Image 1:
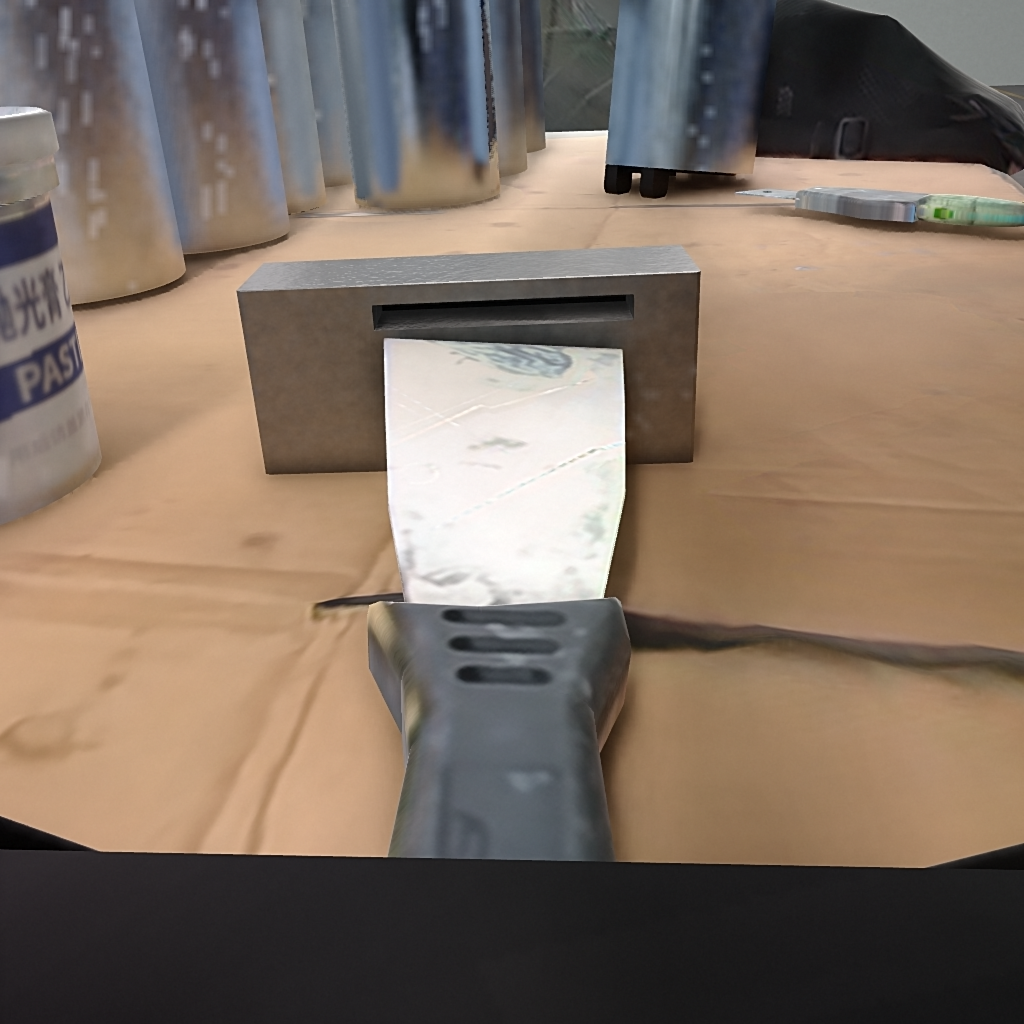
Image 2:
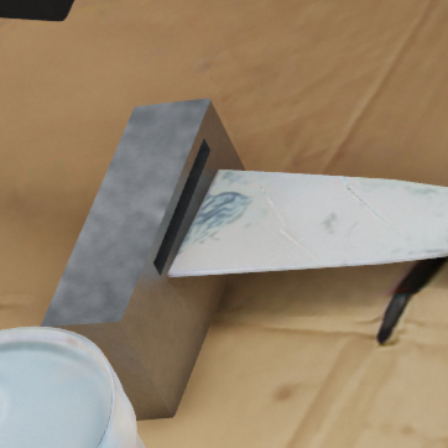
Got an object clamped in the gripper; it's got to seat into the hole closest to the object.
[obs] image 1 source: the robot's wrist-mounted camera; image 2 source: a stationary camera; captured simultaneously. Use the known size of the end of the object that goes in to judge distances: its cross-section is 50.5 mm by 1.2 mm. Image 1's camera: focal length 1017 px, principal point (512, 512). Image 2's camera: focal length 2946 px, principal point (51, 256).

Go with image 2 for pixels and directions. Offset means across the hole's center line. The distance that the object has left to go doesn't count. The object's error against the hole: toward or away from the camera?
Away
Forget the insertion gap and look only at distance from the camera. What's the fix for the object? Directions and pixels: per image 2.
Move it toward the camera.
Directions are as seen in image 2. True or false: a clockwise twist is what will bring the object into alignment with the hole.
False
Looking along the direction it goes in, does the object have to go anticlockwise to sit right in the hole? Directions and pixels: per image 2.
Yes
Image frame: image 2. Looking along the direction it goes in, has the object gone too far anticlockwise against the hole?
No
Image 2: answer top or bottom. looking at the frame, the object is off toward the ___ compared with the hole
bottom
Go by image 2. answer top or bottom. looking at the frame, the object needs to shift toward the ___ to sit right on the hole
top
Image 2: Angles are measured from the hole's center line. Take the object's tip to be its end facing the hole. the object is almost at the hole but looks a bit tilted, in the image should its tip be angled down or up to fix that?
its tip should be angled down.
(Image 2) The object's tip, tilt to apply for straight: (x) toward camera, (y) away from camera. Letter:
y
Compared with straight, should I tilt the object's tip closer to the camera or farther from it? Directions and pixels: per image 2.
Farther from the camera.
